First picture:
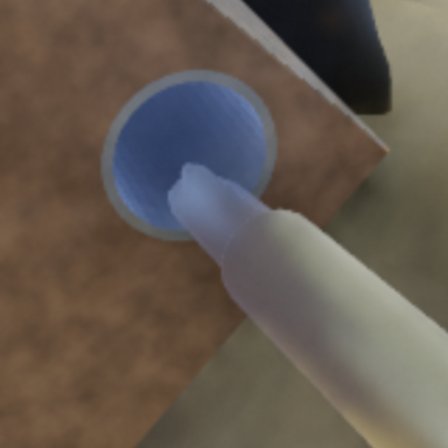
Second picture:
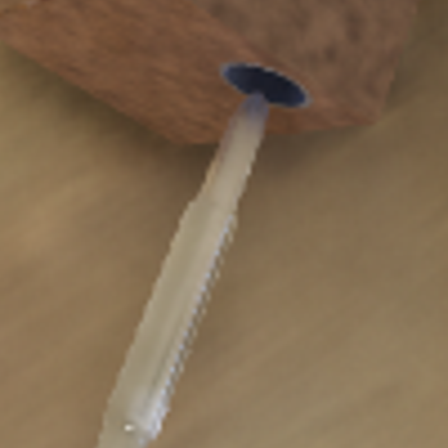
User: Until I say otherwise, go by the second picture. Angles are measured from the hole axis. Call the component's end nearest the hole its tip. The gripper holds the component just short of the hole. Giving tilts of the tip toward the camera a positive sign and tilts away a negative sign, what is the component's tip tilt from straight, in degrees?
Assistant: -8°
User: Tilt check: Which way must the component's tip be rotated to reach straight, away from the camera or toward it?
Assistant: The tip must be rotated 8° toward the camera.
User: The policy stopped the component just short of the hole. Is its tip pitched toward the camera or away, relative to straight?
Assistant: Its tip is pitched away from the camera.
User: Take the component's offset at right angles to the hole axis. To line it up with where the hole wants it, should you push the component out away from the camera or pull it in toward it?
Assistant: Pull in
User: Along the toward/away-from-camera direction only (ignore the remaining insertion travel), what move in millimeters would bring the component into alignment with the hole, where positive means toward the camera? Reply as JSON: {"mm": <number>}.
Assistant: {"mm": 2}
